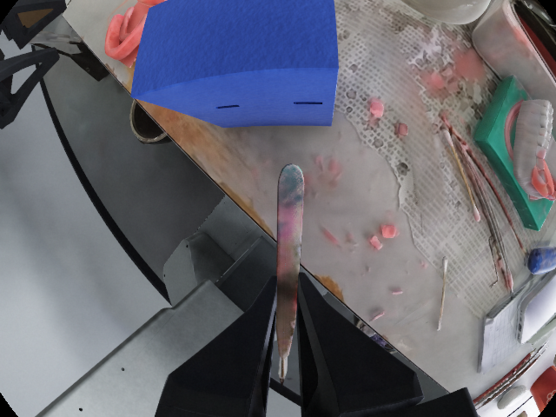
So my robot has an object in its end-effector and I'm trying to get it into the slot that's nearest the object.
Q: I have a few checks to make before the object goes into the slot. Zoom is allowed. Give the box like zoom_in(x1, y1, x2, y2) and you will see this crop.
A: zoom_in(180, 30, 380, 230)
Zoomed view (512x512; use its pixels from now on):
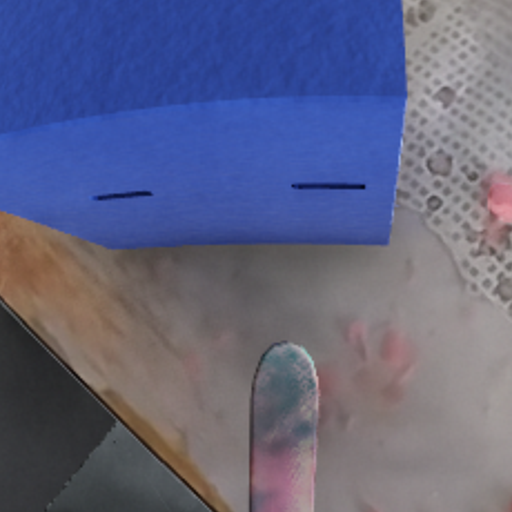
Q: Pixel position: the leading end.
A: (286, 340)
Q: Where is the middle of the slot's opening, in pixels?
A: (328, 186)
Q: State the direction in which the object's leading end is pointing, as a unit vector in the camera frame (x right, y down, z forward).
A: [0.03, -0.99, -0.14]
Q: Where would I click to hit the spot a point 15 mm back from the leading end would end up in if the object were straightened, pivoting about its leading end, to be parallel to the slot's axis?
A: (284, 426)
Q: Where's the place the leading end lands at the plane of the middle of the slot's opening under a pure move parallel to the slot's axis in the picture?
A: (290, 187)
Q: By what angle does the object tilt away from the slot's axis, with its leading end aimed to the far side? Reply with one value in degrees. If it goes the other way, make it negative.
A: 2
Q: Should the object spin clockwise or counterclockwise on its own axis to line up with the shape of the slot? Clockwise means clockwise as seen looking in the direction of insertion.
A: counterclockwise
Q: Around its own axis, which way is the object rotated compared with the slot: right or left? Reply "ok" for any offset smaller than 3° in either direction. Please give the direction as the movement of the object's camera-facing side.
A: right
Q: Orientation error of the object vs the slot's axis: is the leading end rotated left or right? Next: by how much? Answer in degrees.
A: 0°
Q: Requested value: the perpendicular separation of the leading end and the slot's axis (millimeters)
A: 6.9
